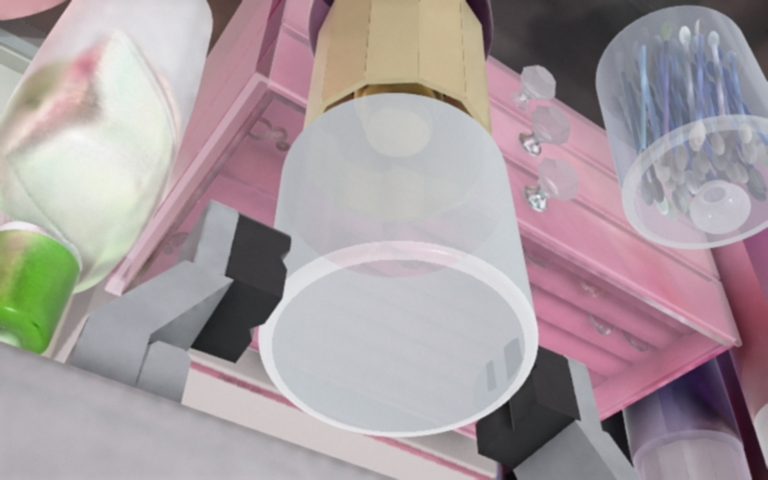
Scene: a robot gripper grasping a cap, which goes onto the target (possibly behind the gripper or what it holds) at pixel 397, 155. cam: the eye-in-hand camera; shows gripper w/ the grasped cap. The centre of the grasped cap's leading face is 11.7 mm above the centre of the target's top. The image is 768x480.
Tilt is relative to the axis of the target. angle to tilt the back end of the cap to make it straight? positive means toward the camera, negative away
-7°
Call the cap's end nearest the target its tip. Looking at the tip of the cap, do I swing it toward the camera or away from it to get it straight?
Toward
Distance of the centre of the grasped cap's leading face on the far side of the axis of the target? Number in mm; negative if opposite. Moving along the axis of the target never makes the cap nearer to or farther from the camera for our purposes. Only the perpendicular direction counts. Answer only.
0.4
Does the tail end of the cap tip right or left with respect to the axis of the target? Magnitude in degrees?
Right, 1°
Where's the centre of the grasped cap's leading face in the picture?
(394, 192)
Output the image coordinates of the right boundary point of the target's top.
(494, 159)
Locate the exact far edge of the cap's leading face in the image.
(392, 276)
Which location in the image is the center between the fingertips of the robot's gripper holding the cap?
(390, 303)
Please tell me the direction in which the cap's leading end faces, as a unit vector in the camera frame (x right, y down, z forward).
[0.01, -0.64, 0.77]
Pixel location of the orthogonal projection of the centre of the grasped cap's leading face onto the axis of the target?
(396, 191)
